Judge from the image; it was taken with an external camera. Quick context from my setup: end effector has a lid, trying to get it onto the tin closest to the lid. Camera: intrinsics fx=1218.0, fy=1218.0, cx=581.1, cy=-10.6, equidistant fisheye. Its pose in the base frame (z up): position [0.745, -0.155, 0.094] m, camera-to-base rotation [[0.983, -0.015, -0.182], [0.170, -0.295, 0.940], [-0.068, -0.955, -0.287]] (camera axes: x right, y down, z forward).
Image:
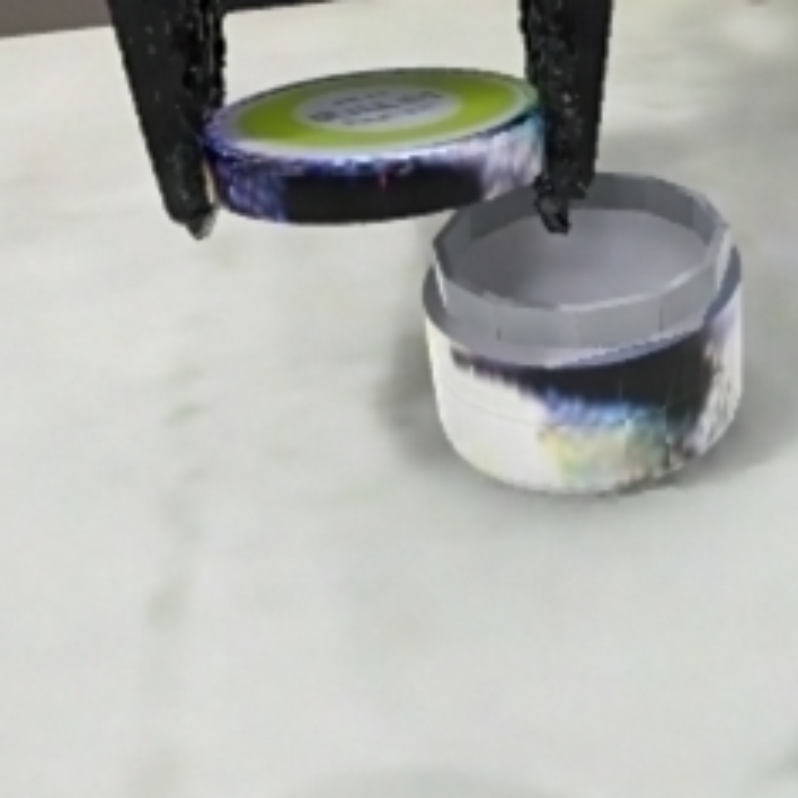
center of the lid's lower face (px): (379, 164)
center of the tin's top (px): (579, 233)
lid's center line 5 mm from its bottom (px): (375, 123)
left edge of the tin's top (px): (431, 249)
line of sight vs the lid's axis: 73 degrees
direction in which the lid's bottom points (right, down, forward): [0.06, 0.98, 0.17]
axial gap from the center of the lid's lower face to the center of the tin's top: 11.4 mm
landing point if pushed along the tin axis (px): (391, 251)
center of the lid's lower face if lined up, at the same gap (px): (572, 146)
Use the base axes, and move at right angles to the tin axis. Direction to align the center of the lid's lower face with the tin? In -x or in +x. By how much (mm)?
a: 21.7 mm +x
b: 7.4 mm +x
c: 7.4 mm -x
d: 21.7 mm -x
a
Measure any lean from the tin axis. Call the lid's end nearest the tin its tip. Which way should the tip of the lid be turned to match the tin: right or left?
Right
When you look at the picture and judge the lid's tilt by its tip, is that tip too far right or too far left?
The tip is too far left.
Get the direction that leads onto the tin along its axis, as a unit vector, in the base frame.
[0.00, 0.00, -1.00]
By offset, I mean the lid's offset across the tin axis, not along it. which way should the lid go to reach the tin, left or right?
right
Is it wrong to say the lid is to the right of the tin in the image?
Yes
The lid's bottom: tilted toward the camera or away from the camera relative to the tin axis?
toward
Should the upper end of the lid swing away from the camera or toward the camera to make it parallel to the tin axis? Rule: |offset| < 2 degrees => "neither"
toward
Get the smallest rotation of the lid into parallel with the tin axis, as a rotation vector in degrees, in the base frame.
[7, 1, 0]
